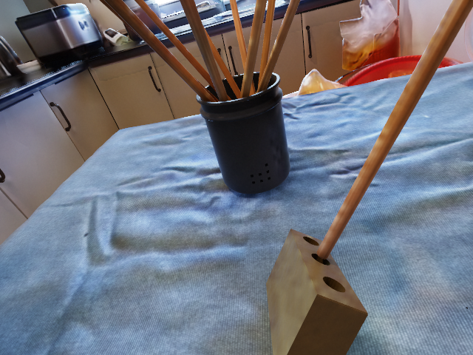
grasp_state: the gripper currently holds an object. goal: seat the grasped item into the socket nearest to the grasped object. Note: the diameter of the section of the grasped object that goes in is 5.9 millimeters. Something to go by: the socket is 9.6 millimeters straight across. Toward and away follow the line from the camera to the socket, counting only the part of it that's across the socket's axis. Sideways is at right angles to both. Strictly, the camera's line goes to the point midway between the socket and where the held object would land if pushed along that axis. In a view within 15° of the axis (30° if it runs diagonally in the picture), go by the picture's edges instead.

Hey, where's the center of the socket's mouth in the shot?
(320, 259)
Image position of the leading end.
(321, 256)
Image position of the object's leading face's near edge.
(320, 258)
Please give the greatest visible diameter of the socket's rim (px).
21
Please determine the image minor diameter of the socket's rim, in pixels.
7
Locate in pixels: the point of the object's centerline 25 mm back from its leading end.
(345, 213)
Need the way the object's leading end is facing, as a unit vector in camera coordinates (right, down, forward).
[-0.36, 0.89, 0.28]
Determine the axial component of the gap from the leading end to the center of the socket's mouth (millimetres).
0.9
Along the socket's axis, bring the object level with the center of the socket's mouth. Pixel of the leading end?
(320, 258)
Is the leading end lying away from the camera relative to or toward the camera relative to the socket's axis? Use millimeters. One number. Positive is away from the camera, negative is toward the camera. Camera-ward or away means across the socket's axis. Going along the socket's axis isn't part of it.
1.0
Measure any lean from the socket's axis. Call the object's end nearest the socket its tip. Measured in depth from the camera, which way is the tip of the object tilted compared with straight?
Away from the camera
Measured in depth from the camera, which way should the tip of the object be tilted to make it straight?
Toward the camera
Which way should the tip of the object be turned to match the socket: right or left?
Right
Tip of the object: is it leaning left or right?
Left.
